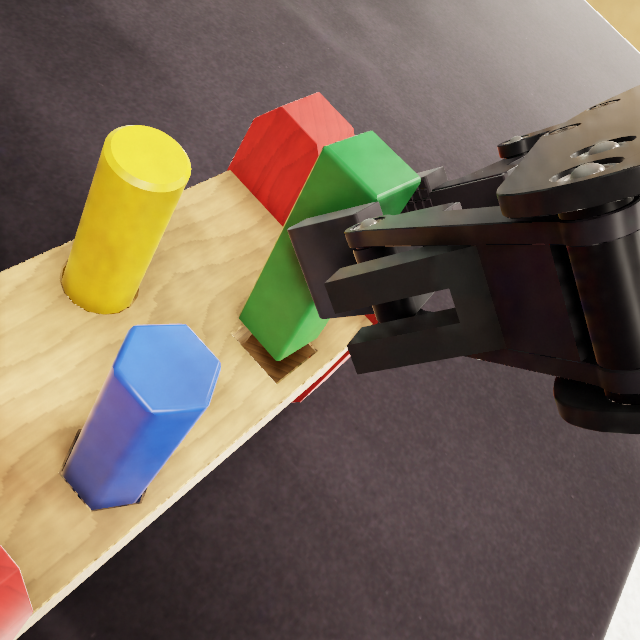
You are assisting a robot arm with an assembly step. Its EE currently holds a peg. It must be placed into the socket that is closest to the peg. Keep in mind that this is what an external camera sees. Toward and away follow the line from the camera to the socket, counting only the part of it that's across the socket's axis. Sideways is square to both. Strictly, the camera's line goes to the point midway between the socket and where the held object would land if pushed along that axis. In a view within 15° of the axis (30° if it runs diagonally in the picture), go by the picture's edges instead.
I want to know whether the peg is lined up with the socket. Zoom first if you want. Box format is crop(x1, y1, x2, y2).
crop(120, 130, 410, 420)
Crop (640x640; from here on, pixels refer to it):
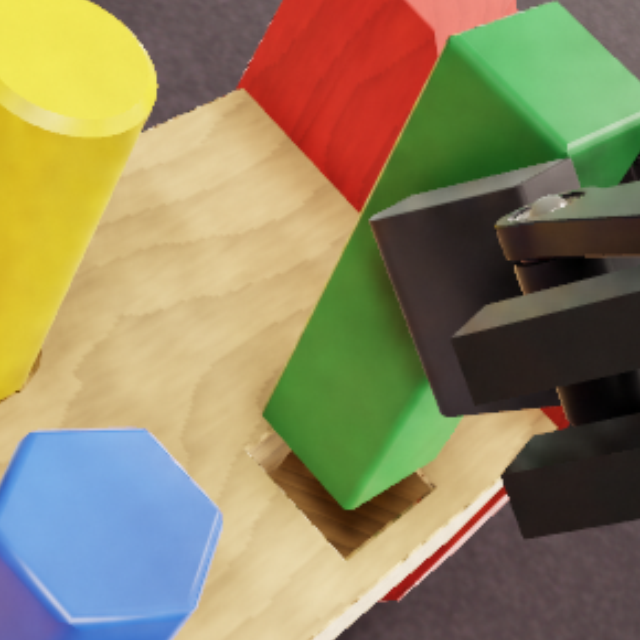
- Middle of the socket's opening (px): [342, 468]
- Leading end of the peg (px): [347, 438]
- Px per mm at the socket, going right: 9.2
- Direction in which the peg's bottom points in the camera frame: [-0.38, 0.58, 0.72]
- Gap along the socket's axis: 1.1 mm
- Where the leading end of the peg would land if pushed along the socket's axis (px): [343, 443]

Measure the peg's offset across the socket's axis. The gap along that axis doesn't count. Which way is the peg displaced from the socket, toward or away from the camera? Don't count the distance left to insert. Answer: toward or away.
away

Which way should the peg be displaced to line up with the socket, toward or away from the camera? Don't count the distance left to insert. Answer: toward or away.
toward

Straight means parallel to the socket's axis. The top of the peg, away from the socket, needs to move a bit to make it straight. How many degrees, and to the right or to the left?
6° to the right

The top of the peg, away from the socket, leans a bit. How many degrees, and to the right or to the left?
6° to the left

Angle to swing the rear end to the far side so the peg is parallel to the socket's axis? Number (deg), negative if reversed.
-1

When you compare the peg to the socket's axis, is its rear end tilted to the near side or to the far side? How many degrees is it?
Far side, 1 degree

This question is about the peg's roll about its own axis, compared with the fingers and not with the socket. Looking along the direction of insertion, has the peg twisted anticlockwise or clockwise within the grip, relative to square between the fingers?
clockwise

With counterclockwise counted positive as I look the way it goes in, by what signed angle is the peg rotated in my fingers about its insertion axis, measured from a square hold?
-3°

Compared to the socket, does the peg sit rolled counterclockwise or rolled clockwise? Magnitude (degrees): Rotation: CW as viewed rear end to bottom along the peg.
Clockwise, 5 degrees

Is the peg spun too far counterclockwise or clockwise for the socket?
Clockwise
